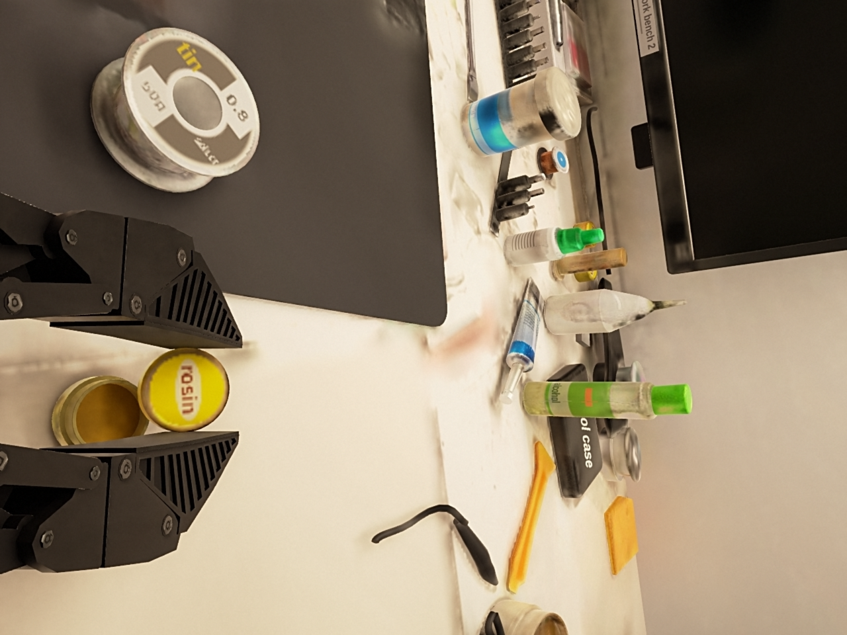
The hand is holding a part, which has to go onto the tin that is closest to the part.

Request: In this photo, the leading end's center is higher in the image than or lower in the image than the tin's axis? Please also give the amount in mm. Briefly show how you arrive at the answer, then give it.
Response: Leading end at (182, 389), tin at (113, 416)
Gap along the axis ≈ 17.8 mm
Pushed straight on, it lands at (158, 391)
Its miss has a component of 24.4 px toward the top of the picture
Scale that way ≈ 2.72 px/mm
Offset = 24.4 / 2.72 = 9.0 mm
Final answer: Higher, 9.0 mm
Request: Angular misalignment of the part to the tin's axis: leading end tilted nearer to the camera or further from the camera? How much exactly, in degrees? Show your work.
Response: Leading end at (182, 389)
10 mm back along its center line: (189, 389)
If it were straight, that would be at (197, 389)
The difference has a component of 7.6 px nearer to the camera
At about 2.65 px/mm, that's 7.6 / 2.65 = 2.9 mm
Its tail end leans asin(2.9 / 10) = 17° that way, so its leading end points further from the camera
Final answer: Further, 17°
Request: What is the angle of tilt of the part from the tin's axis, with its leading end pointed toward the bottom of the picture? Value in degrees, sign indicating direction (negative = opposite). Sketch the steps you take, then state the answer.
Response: Leading end at (182, 389)
10 mm back along its center line: (189, 389)
If it were straight, that would be at (197, 389)
The difference has a component of 0.2 px toward the bottom of the picture
At about 2.86 px/mm, that's 0.2 / 2.86 = 0.1 mm
Its tail end leans asin(0.1 / 10) = 1° that way, so its leading end points toward the top of the picture
Final answer: -1
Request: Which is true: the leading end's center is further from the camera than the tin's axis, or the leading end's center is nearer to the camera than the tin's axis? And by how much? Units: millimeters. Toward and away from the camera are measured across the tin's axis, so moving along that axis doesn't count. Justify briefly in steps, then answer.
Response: Leading end at (182, 389), tin at (113, 416)
Gap along the axis ≈ 17.8 mm
Pushed straight on, it lands at (158, 391)
Its miss has a component of 43.7 px further from the camera
Scale that way ≈ 2.73 px/mm
Offset = 43.7 / 2.73 = 16.0 mm
Final answer: Further, 16.0 mm
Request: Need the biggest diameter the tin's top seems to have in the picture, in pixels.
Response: 80 px
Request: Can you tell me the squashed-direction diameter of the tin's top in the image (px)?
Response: 72 px
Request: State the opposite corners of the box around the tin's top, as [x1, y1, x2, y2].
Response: [71, 379, 150, 454]
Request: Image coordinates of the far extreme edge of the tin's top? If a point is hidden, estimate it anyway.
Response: (150, 415)
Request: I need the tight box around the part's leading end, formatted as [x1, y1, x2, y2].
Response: [137, 349, 224, 431]
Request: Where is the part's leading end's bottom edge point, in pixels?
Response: (181, 431)
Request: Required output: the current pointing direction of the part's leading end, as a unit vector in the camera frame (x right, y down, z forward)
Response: [-0.58, 0.12, 0.81]
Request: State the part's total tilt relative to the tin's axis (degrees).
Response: 17°
